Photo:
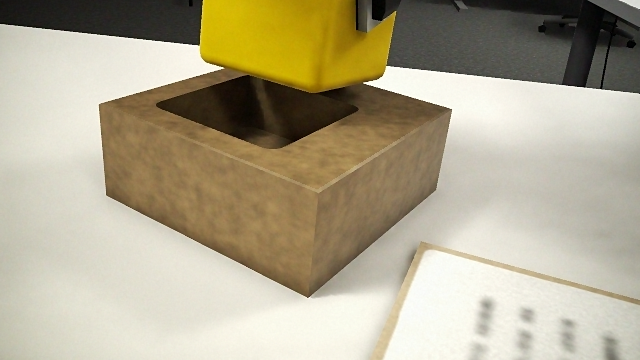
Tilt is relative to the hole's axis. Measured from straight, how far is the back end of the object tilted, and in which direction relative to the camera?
6°, away from the camera
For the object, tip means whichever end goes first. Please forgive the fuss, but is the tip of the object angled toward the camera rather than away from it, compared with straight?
Yes
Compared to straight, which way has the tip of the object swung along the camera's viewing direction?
Toward the camera
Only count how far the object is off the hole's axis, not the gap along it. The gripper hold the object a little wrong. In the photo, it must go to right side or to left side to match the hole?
Left side
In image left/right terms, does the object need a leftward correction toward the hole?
Yes
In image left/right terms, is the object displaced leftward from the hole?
No
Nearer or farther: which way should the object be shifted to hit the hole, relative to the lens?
Nearer
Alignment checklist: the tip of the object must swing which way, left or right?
right
